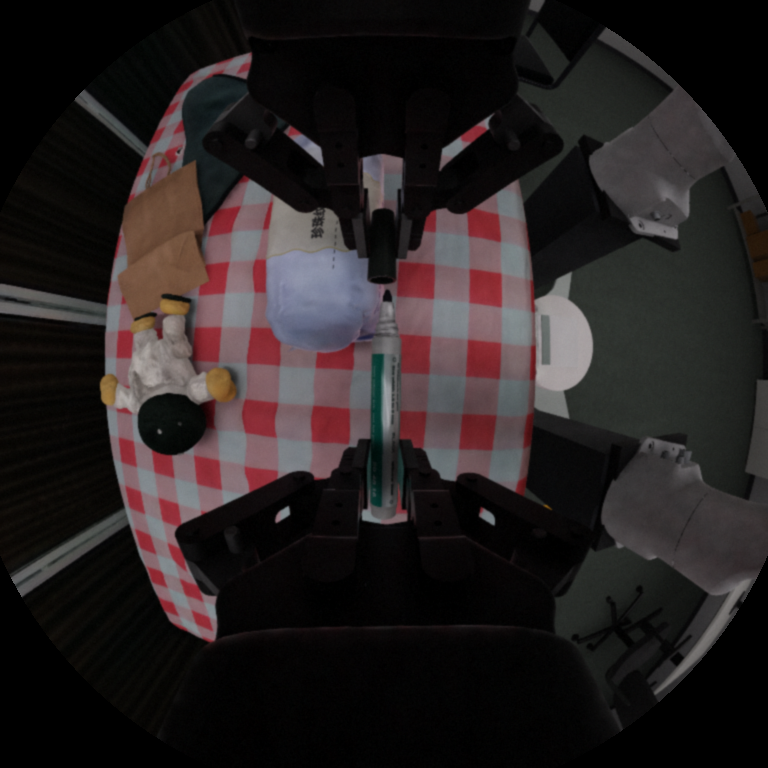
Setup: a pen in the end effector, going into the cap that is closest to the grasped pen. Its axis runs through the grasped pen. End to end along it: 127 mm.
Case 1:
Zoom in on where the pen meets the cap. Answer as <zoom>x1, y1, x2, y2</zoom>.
<zoom>340, 250, 440, 350</zoom>
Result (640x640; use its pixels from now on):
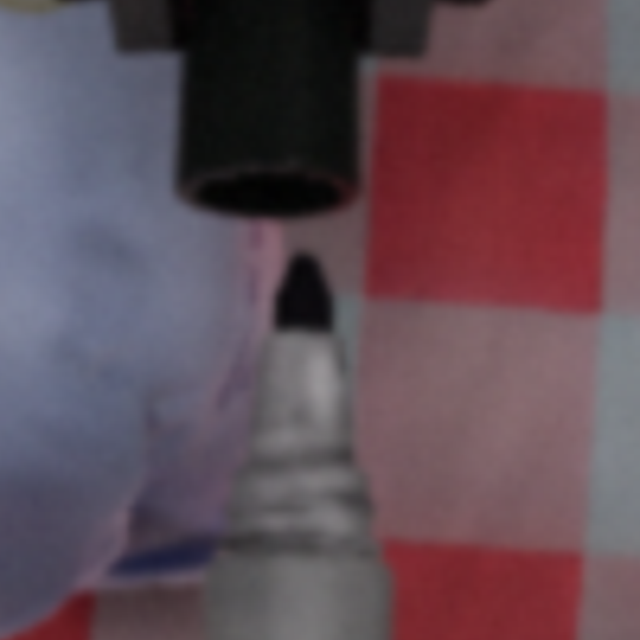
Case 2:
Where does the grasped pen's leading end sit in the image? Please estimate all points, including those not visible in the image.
(304, 253)
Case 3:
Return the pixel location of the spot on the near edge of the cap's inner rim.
(267, 172)
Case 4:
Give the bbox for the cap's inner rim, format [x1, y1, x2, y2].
[194, 172, 341, 214]
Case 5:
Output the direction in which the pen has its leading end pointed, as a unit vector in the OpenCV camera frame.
[0.02, -1.00, -0.05]
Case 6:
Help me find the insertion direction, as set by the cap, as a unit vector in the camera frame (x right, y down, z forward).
[0.01, -1.00, -0.06]
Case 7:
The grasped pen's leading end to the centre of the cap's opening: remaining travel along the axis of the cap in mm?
6 mm
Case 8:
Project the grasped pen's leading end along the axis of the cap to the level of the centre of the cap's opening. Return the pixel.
(304, 185)
